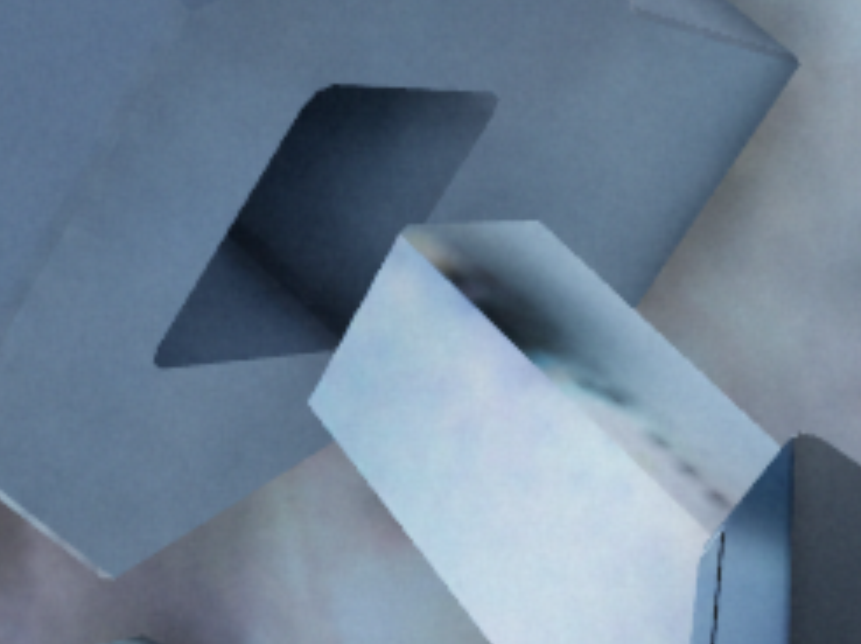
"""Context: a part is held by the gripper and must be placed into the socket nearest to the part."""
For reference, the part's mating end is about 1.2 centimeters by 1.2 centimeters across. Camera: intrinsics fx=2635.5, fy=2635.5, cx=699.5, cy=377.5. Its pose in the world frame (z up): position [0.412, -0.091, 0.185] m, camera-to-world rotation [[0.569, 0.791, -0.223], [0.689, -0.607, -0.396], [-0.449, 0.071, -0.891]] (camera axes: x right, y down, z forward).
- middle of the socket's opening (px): [331, 227]
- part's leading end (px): [421, 303]
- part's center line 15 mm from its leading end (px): [613, 515]
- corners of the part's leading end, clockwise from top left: [395, 223], [550, 218], [444, 375], [286, 392]
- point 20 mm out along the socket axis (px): [613, 483]
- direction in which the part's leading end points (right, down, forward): [-0.64, -0.67, 0.37]
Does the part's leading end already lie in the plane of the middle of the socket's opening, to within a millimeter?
no
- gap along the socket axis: 6.5 mm
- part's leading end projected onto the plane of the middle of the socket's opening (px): [332, 223]
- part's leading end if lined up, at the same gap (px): [420, 307]
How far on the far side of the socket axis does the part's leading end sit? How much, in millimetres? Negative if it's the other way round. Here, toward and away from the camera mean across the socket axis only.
-0.2
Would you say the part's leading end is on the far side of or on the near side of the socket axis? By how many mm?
0.2 mm to the near side
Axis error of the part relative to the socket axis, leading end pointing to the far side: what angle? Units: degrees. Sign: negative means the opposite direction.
+3.4
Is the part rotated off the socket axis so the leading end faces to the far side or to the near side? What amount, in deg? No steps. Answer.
3.4° to the far side
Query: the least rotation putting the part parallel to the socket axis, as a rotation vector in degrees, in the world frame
[-1, 5, 3]
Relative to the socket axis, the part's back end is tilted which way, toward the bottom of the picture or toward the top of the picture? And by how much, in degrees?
5.0° down
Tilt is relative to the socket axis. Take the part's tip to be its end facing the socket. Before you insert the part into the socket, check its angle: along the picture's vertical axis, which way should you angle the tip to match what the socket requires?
Down
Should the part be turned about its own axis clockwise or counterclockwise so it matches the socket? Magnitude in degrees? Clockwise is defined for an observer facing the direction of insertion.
4.4° clockwise
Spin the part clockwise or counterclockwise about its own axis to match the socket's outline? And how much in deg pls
4.4° clockwise
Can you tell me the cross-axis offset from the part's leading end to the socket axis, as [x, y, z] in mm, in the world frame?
[0.1, -0.2, -0.1]
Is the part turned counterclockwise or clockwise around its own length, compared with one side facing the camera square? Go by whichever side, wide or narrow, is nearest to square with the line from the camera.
counterclockwise
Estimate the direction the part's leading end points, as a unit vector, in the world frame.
[-0.98, -0.18, -0.09]
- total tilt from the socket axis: 6.0°
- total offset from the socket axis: 0.2 mm
